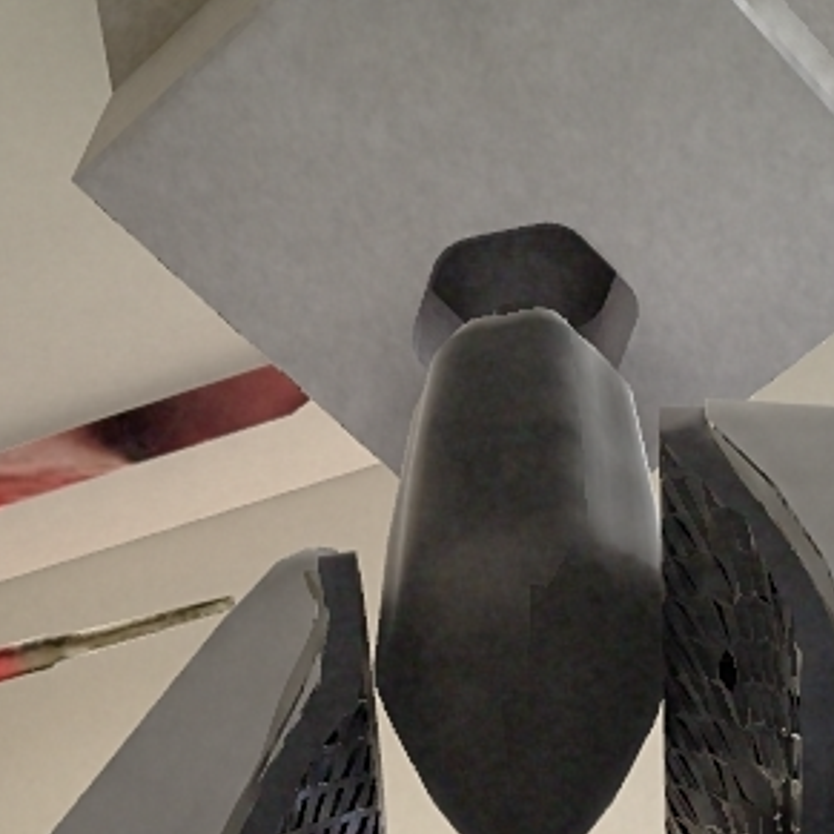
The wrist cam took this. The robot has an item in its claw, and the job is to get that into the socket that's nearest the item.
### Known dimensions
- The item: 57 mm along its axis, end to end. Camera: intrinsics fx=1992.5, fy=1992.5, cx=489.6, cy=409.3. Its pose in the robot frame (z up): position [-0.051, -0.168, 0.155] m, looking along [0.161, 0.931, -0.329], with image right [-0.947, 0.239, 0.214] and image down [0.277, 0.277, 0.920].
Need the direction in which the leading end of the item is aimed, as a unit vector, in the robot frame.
[-0.03, 0.61, -0.79]
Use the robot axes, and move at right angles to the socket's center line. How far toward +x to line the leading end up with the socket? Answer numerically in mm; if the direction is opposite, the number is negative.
0.6
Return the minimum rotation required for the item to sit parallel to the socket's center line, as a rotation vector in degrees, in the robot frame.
[5, -1, -1]
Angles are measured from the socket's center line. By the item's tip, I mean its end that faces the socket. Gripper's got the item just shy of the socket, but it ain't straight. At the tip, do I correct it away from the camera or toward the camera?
Away
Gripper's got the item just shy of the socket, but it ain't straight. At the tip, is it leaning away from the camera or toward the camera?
Toward
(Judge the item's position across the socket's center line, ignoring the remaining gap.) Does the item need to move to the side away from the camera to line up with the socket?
Yes
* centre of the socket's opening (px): [524, 325]
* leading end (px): [521, 328]
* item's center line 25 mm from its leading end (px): [522, 517]
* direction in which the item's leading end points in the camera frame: [0.01, -0.57, 0.83]
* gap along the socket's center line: 6.6 mm
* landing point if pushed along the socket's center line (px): [520, 293]
